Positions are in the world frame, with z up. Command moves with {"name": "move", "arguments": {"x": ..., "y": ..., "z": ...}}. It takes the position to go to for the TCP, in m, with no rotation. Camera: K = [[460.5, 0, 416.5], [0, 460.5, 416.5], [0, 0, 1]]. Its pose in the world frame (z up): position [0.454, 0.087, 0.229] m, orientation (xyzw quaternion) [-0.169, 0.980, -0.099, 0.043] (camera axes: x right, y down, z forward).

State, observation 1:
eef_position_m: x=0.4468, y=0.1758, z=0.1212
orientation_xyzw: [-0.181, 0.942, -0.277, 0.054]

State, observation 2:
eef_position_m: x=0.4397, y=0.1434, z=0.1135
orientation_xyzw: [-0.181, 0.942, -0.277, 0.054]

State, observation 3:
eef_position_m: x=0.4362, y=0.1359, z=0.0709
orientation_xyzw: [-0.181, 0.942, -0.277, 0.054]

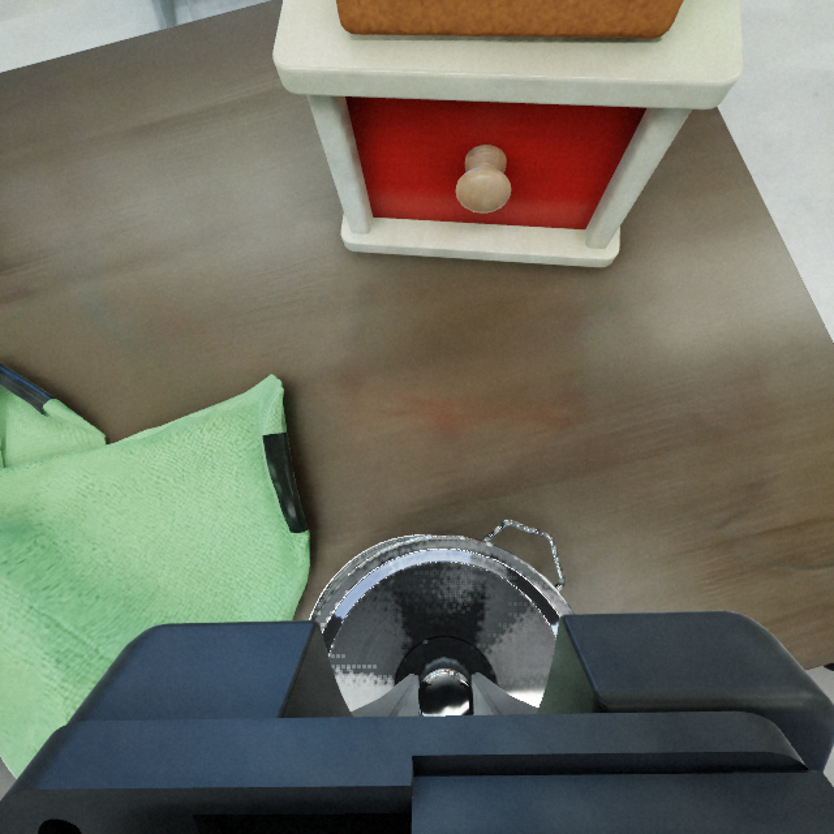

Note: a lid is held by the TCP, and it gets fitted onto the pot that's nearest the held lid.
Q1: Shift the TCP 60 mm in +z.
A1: {"name": "move", "arguments": {"x": 0.4362, "y": 0.1359, "z": 0.1309}}

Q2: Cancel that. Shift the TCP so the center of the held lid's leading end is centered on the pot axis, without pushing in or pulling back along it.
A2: {"name": "move", "arguments": {"x": 0.4436, "y": 0.1402, "z": 0.0709}}

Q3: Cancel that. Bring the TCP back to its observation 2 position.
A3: {"name": "move", "arguments": {"x": 0.4397, "y": 0.1434, "z": 0.1135}}
